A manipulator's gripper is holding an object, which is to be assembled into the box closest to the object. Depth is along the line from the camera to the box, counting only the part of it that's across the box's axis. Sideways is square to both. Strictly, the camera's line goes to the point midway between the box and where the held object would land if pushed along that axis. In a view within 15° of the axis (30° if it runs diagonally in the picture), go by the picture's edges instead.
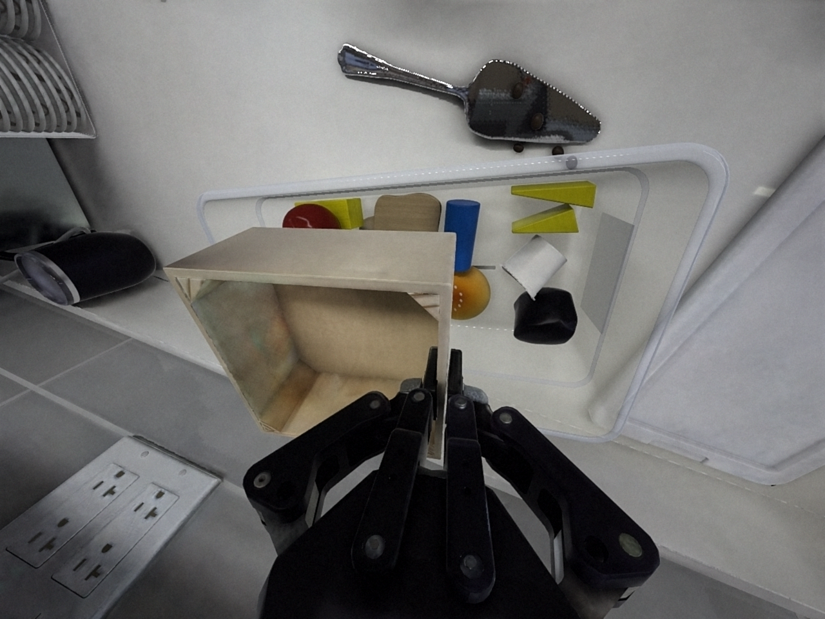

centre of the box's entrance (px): (399, 319)
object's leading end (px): (362, 316)
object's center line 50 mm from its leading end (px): (336, 365)
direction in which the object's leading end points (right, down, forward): [0.16, -0.56, 0.81]
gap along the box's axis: 14.0 mm
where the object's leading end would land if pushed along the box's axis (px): (370, 307)
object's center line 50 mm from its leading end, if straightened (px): (324, 359)
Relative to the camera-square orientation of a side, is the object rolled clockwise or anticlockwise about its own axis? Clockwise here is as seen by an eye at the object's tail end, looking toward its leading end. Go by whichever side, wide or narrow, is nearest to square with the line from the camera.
anticlockwise
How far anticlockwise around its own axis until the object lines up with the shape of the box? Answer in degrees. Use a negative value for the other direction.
5
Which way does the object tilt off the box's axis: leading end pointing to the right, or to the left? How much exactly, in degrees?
left, 9 degrees
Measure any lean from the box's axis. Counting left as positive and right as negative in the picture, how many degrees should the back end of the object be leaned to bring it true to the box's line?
9°
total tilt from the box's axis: 9 degrees
